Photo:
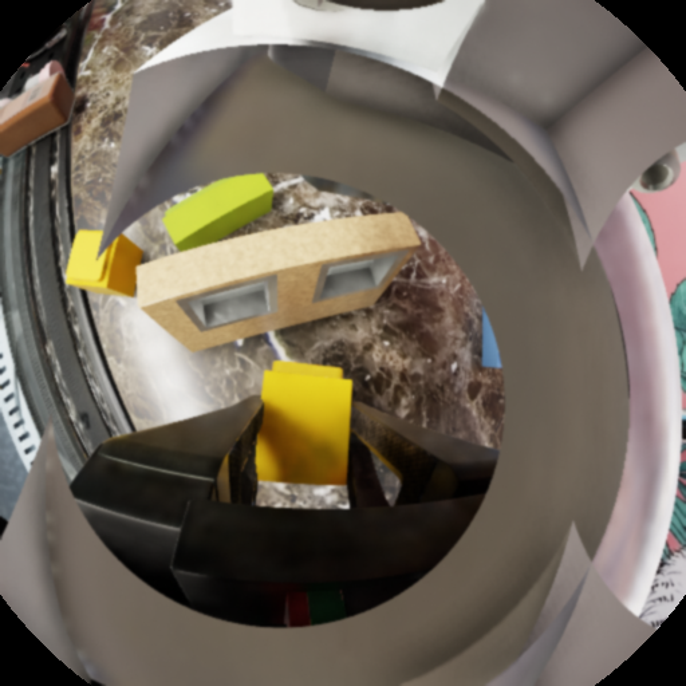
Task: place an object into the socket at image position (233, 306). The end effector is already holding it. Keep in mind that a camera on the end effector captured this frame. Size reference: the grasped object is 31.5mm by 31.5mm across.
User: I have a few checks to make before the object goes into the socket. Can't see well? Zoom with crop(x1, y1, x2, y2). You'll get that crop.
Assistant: crop(70, 190, 440, 560)
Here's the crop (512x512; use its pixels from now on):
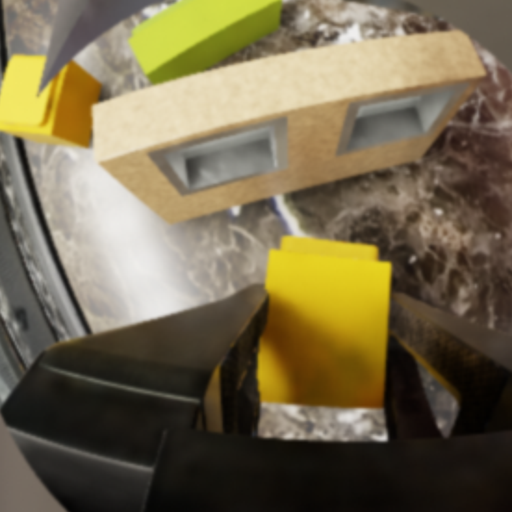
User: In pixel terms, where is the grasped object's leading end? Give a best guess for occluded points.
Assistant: (326, 250)
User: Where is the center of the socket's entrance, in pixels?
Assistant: (226, 161)
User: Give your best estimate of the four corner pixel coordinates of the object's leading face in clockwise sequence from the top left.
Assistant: (281, 234), (381, 245), (362, 263), (282, 254)
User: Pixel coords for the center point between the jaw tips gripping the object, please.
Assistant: (321, 311)
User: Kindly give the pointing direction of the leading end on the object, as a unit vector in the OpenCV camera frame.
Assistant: [0.06, -0.95, 0.32]
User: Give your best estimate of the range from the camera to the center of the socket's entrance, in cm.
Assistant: 12.9 cm
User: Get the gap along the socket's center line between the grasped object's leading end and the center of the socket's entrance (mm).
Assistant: 35.5 mm
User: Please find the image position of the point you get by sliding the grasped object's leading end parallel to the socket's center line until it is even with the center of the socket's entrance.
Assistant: (295, 142)
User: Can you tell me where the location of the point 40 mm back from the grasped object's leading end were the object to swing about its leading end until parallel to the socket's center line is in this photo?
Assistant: (369, 380)
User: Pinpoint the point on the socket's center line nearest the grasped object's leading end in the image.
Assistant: (253, 271)
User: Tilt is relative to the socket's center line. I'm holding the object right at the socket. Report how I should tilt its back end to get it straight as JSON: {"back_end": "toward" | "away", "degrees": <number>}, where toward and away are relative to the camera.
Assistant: {"back_end": "away", "degrees": 3}
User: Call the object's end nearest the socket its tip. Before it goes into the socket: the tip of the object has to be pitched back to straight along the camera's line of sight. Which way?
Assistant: Toward the lens
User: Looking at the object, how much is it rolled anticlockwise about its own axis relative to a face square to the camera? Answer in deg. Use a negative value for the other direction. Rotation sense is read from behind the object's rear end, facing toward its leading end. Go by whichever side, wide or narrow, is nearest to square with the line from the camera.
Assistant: -5
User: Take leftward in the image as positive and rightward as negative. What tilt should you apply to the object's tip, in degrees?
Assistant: 22°
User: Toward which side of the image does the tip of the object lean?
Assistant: Right
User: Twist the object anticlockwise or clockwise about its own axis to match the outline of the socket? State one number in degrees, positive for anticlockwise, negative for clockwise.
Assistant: 2
